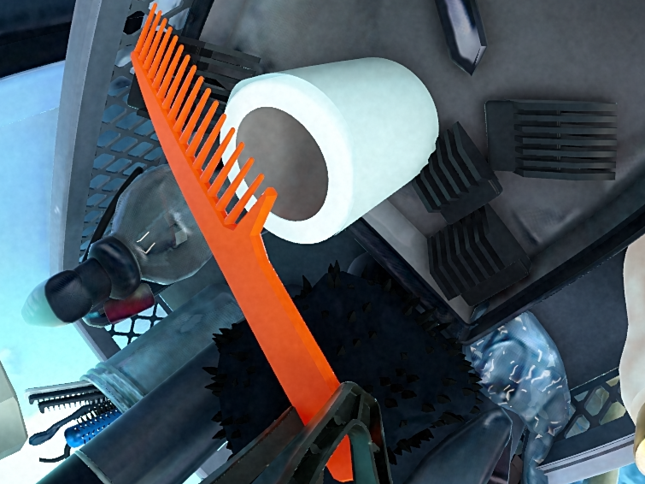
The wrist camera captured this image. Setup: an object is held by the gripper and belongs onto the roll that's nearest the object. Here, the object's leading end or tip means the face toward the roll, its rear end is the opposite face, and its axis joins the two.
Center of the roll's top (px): (276, 167)
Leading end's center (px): (234, 203)
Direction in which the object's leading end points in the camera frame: [0.73, -0.20, 0.66]
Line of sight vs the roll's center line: 44.3 deg
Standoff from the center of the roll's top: 27.5 mm
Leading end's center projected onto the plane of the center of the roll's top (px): (284, 178)
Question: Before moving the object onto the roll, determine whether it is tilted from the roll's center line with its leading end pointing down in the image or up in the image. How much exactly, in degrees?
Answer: 14.6 deg down
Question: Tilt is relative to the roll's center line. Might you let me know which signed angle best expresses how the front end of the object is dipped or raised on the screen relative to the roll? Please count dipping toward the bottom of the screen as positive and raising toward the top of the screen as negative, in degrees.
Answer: +14.6°
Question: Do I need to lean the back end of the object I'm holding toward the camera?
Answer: Yes.
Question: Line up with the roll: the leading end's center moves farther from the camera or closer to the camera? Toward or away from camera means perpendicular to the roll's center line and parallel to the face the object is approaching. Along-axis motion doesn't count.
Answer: Farther
